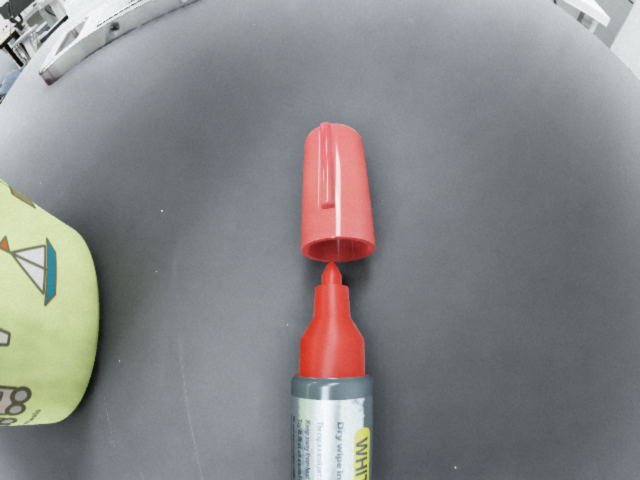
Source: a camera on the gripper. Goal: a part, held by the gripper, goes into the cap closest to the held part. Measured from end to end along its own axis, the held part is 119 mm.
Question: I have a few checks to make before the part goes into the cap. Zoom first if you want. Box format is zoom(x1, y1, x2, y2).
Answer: zoom(210, 220, 400, 410)
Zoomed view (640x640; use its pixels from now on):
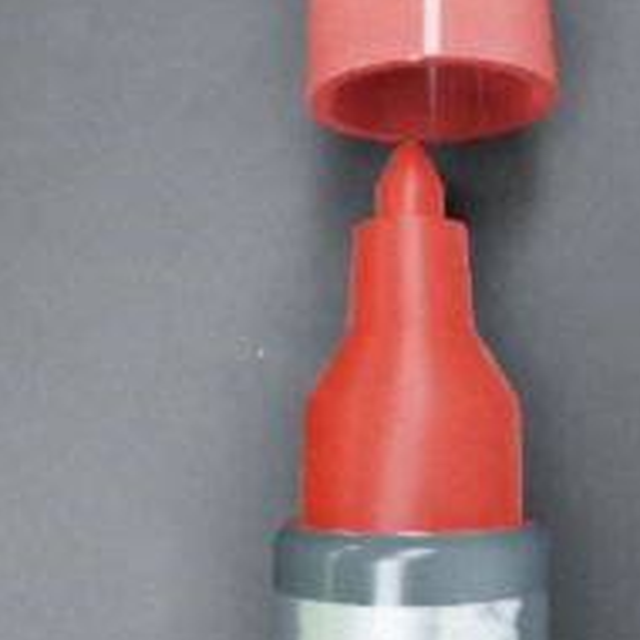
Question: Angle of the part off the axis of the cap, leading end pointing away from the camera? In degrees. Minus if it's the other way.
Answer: 0
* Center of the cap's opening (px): (432, 105)
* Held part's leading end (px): (409, 141)
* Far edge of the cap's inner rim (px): (431, 138)
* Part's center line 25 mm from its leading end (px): (411, 503)
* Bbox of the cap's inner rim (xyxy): [326, 65, 537, 138]
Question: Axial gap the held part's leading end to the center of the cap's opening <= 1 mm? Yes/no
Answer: No
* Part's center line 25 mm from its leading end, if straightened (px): (417, 503)
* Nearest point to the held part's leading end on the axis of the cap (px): (433, 142)
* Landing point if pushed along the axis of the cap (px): (408, 105)
